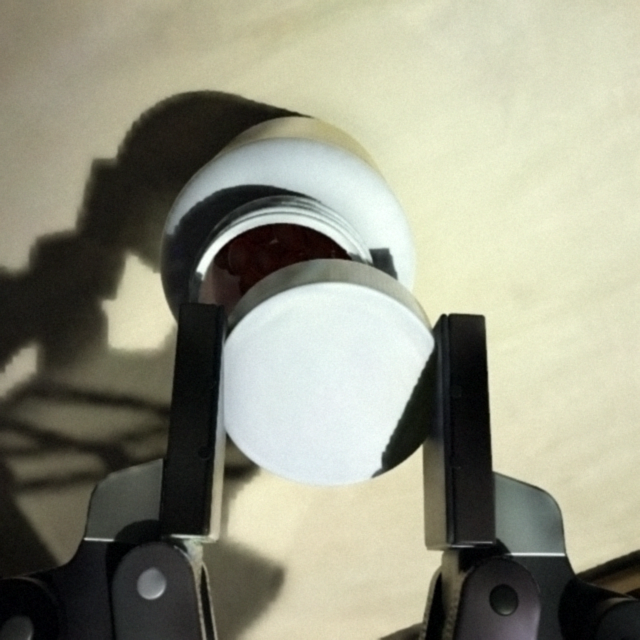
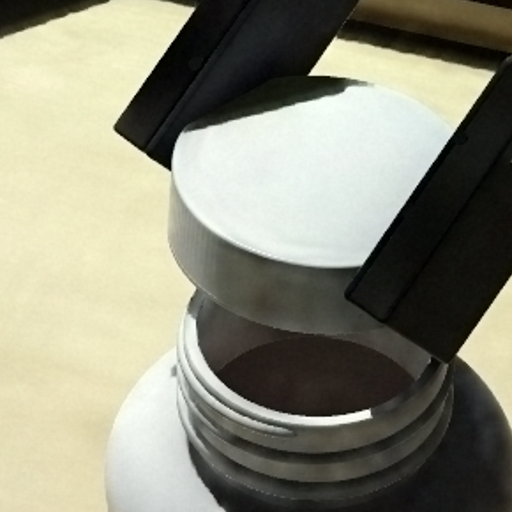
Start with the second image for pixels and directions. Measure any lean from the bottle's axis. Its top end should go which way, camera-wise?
Toward the camera.

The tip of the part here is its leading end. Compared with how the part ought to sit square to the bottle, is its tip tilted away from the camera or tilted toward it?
Toward it

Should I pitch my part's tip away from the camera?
Yes.

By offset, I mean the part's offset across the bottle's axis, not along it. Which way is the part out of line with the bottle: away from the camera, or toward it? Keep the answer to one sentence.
It is out of line away from the camera.

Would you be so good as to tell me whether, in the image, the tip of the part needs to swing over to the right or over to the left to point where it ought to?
It needs to swing 3° over to the right.
